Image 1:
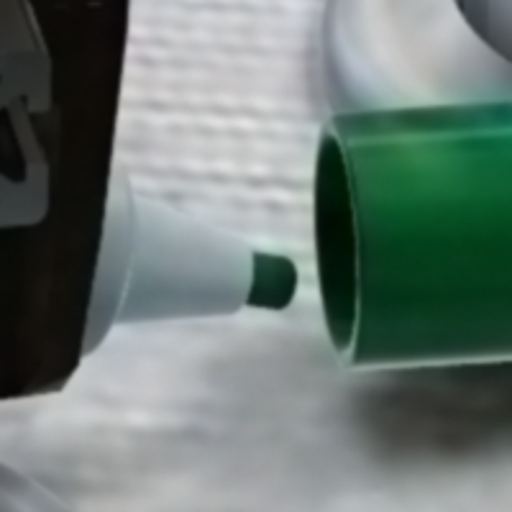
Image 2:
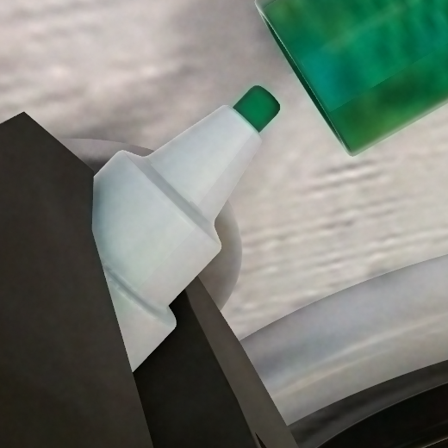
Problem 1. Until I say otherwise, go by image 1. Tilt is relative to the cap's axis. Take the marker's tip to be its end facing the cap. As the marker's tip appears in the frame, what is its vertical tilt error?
Tip tilted down
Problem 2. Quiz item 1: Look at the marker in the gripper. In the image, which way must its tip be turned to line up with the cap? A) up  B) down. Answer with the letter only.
A
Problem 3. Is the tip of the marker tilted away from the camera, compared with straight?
Yes
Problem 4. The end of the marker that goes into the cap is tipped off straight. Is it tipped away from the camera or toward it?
away
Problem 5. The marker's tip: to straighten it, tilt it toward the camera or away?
Toward, by 13°.
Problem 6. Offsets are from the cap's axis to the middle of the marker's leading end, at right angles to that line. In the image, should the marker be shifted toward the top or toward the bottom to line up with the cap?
Toward the top
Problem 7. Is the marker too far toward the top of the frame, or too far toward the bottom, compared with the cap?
Too far toward the bottom
